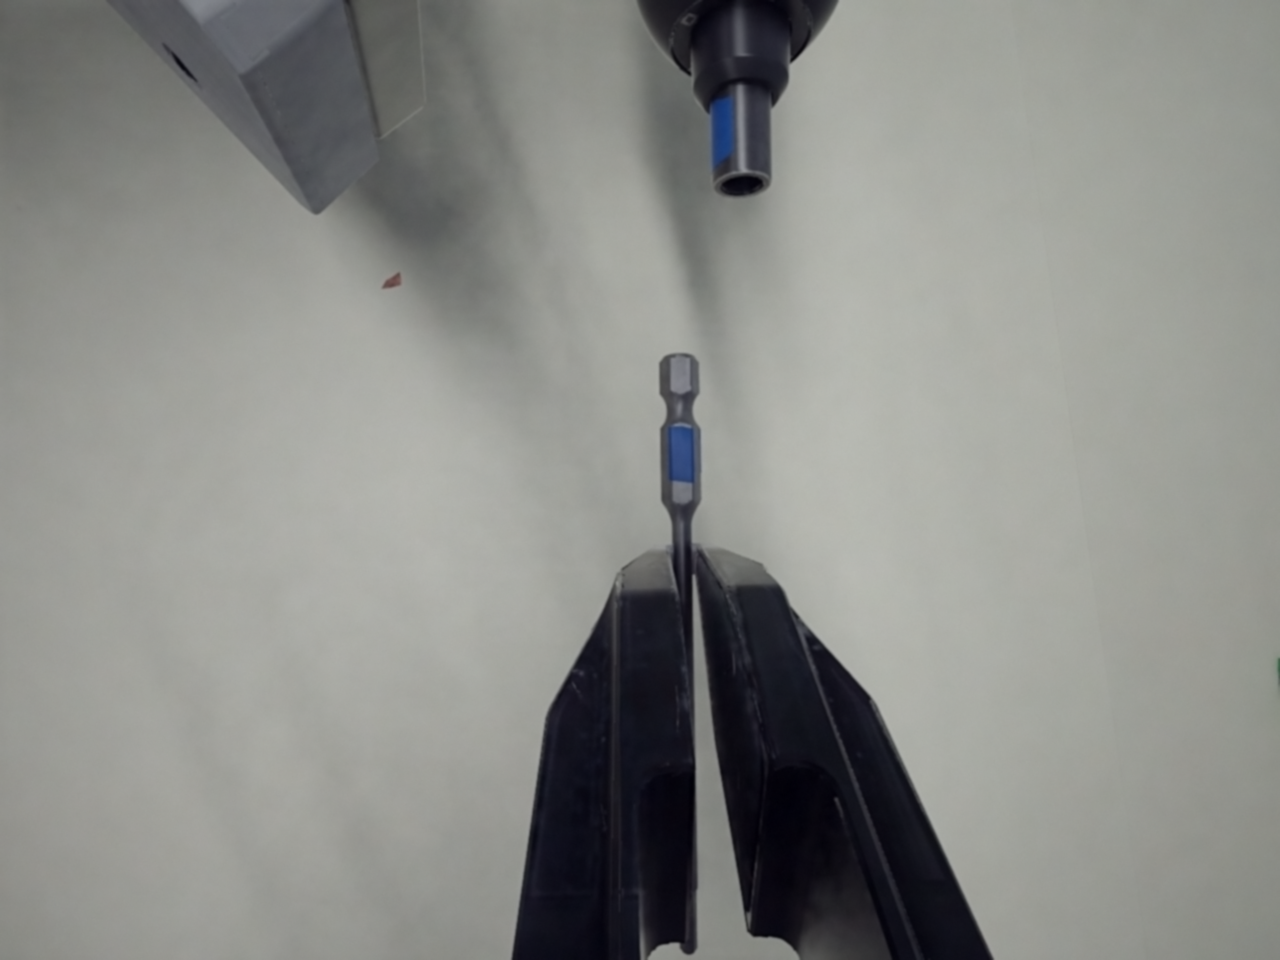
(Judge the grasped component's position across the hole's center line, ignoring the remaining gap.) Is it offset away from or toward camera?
Away

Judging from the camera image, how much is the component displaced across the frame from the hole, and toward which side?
11.3 mm toward the left

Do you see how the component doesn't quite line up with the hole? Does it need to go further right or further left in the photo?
It needs to go further right.

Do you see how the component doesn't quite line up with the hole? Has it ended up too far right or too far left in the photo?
It's ended up too far left.

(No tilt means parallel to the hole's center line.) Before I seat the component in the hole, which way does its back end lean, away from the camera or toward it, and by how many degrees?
Toward the camera, by 4 degrees.

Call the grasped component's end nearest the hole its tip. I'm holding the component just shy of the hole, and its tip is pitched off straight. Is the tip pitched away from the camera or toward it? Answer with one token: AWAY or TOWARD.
AWAY

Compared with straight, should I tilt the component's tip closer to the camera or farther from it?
Closer to the camera.
